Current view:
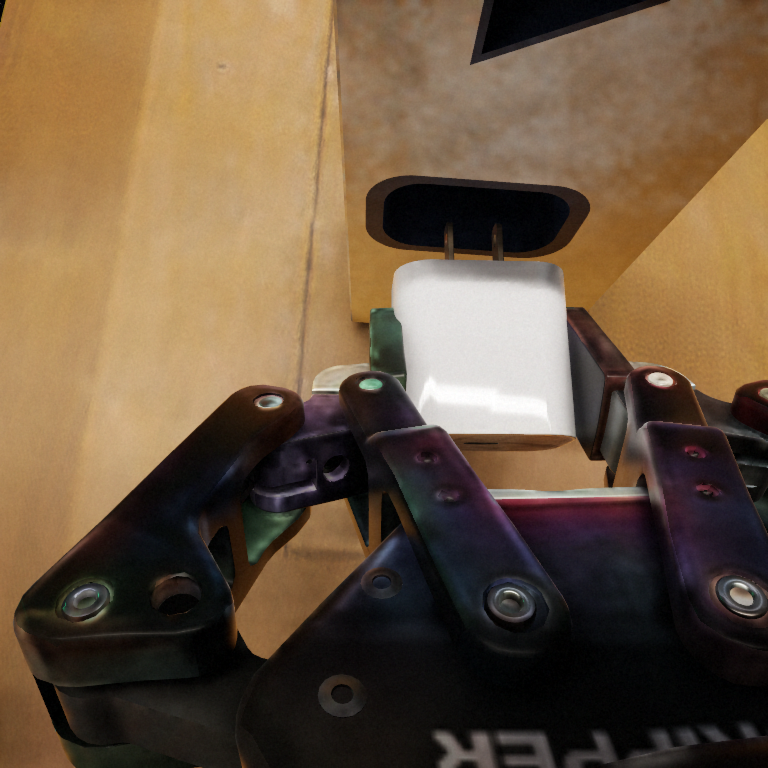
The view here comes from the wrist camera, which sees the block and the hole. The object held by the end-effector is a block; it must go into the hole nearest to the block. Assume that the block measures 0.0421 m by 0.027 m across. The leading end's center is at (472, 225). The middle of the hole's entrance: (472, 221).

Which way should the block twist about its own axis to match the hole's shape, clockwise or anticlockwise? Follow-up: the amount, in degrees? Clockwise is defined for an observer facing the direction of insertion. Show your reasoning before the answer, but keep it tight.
Across its leading end, its midline runs from (445, 224) to (499, 226)
Matched to the hole, that would run from (445, 225) to (499, 225)
So it's rolled about 1° clockwise
=> Anticlockwise, 1°

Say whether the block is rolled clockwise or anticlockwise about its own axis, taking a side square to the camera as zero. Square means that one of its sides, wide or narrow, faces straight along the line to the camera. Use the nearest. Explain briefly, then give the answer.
Across its leading end, its midline runs from (445, 224) to (499, 226)
Square to the camera, that would run from (445, 227) to (500, 223)
So it's rolled about 12° clockwise
=> Clockwise

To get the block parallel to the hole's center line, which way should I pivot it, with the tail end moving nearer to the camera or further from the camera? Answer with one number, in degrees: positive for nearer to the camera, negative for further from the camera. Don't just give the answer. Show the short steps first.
Leading end at (472, 225)
50 mm back along its center line: (479, 412)
If it were straight, that would be at (466, 411)
The difference has a component of 0.8 px further from the camera
At about 0.9 px/mm, that's 0.8 / 0.9 = 0.9 mm
Its tail end leans asin(0.9 / 50) = 1° that way, so its leading end points nearer to the camera
=> +1

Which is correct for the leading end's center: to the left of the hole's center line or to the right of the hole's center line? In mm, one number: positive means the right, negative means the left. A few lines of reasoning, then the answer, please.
Leading end at (472, 225), hole at (472, 221)
Gap along the axis ≈ 1.0 mm
Pushed straight in, it lands at (472, 222)
Its miss has a component of 0.1 px to the right
Scale that way ≈ 3.85 px/mm
Offset = 0.1 / 3.85 = 0.0 mm
=> 0.0

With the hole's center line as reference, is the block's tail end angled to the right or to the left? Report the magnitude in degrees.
Right, 4°

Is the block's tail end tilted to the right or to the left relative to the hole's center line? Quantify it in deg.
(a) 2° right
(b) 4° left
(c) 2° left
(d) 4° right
d
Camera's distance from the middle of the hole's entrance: 17.4 cm
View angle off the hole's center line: 61°
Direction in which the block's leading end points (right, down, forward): [0.00, -0.97, 0.24]
